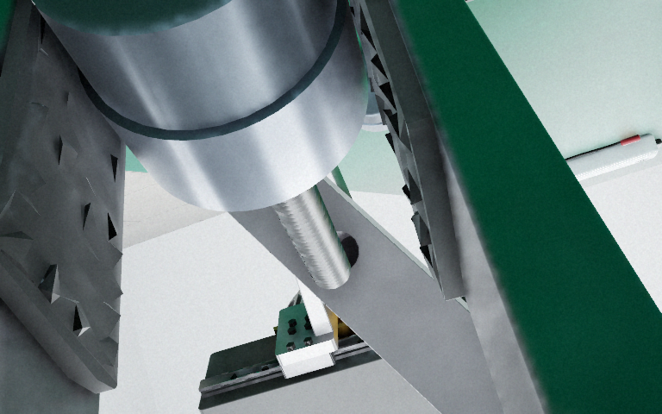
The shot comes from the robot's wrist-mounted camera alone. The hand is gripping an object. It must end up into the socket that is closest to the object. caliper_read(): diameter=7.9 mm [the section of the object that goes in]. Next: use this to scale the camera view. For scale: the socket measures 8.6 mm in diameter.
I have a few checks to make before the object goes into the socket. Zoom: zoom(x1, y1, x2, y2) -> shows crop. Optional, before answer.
zoom(250, 180, 400, 330)
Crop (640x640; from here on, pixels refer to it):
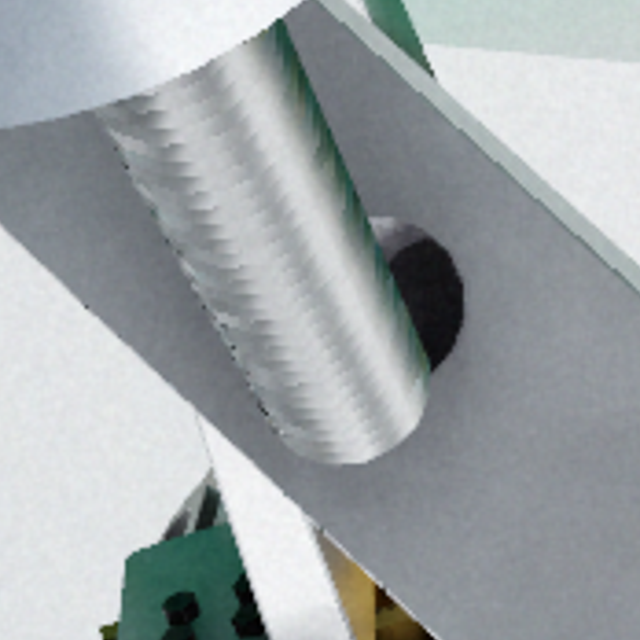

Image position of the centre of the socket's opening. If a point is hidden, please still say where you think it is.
x=378, y=304

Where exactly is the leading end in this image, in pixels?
x=345, y=383

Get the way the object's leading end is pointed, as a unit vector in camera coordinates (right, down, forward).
[0.18, 0.44, 0.88]

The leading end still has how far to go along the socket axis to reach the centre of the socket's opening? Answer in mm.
Unclear from nearly end-on: about 0 to 18 mm. A side view would settle it.

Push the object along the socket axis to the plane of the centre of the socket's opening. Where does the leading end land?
x=383, y=382

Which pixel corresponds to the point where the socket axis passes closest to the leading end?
x=340, y=300

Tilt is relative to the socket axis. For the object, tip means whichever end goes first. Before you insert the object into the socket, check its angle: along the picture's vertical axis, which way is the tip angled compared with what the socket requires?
Down

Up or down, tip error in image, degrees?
Down 22°

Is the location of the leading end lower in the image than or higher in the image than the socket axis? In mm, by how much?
3.9 mm lower

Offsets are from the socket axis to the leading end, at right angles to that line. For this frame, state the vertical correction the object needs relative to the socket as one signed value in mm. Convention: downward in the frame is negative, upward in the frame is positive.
+3.9 mm

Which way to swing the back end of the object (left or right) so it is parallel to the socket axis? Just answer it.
right

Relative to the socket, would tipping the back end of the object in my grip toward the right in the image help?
Yes

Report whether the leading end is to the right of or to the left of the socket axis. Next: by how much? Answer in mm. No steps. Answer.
0.2 mm right
